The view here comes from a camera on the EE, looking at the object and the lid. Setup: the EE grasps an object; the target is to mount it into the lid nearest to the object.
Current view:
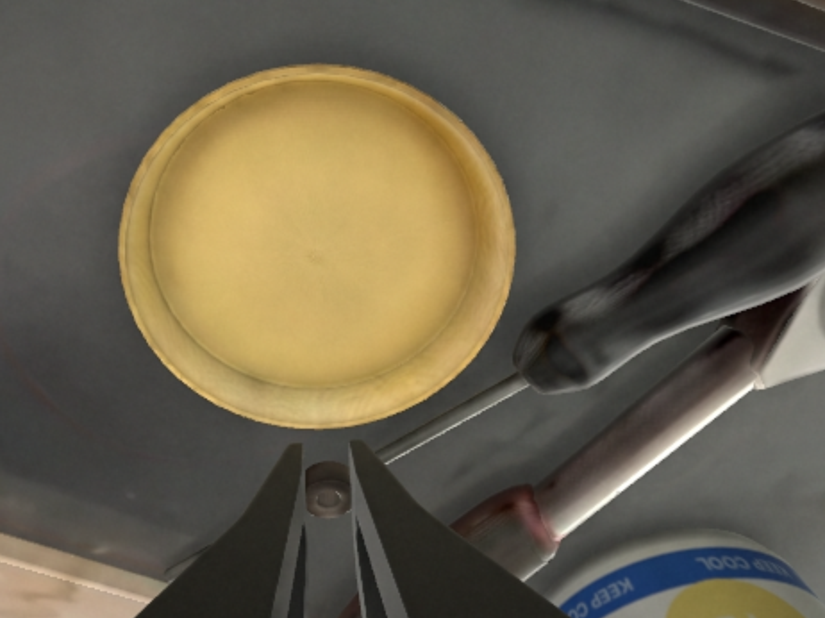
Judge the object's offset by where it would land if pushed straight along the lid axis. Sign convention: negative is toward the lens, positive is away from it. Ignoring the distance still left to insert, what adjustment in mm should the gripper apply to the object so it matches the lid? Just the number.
-32.5
